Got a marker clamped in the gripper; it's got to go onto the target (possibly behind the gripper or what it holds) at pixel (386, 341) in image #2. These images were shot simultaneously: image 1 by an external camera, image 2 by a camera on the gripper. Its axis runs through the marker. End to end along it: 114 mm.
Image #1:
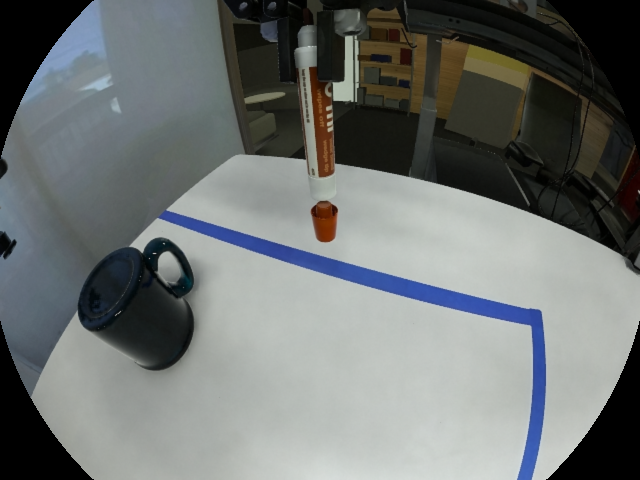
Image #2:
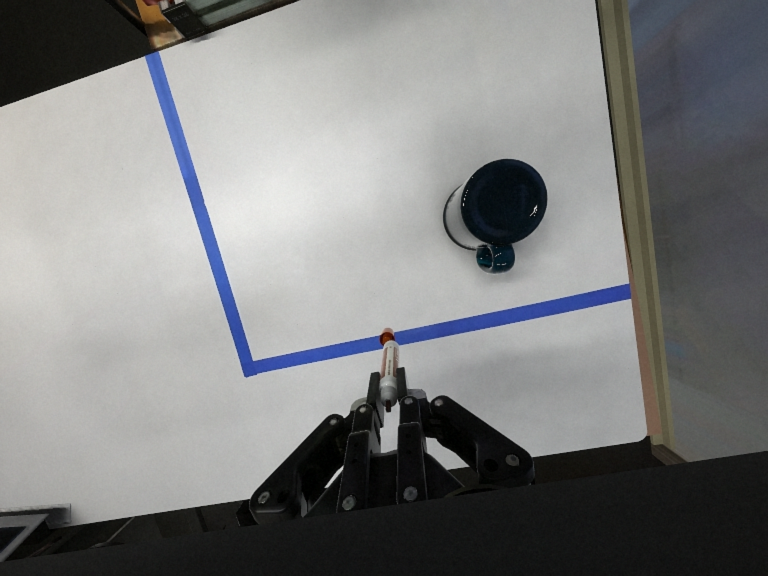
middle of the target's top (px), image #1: (323, 204)
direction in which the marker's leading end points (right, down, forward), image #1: [0.07, 0.71, 0.70]
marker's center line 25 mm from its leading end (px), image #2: (390, 356)
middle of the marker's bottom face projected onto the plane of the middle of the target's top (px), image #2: (391, 347)
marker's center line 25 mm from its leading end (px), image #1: (320, 159)
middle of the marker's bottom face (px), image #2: (391, 347)
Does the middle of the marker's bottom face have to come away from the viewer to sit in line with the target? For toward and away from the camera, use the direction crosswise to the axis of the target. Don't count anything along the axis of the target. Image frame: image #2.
no
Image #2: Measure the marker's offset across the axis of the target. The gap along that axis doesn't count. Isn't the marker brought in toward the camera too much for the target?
No
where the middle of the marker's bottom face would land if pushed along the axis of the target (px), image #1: (323, 196)
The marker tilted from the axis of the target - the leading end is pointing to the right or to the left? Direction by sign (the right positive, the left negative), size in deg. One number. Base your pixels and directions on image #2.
-1
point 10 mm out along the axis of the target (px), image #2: (386, 344)
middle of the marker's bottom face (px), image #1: (323, 193)
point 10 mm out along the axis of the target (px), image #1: (323, 191)
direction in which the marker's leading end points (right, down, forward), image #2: [0.05, -0.13, 0.99]
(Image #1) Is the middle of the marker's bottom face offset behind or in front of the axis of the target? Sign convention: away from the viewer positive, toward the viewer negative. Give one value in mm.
8.5
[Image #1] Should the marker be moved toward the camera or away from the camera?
toward the camera
